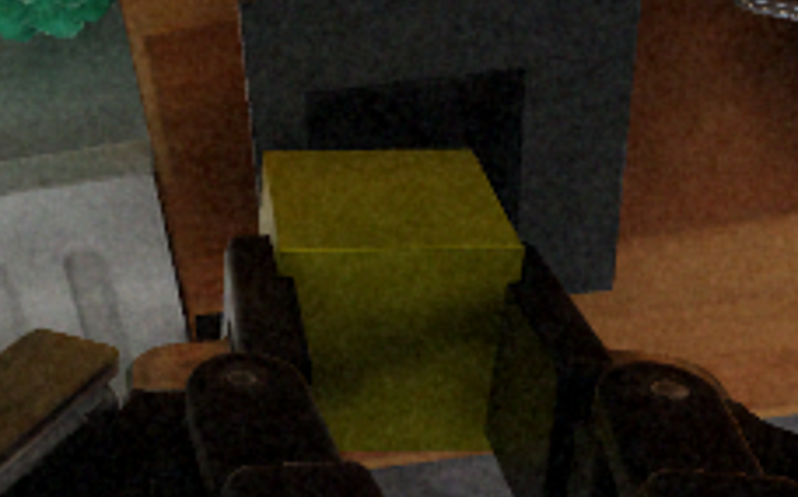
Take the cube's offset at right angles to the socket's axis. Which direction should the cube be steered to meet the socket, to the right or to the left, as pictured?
It should be steered to the right.
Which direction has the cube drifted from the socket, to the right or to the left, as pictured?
It has drifted to the left.
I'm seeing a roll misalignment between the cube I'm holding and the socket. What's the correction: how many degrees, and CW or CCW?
7° CCW
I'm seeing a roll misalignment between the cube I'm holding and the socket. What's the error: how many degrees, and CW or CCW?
7° CW
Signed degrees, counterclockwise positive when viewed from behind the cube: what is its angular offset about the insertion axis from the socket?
-7
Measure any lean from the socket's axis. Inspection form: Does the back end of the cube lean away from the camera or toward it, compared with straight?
The back end leans 9° toward the camera.
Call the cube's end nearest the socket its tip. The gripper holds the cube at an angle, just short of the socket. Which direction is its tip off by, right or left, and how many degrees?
Left, 2 degrees
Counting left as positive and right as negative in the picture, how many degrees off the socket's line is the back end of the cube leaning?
-2°
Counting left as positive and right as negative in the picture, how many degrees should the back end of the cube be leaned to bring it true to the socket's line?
2°
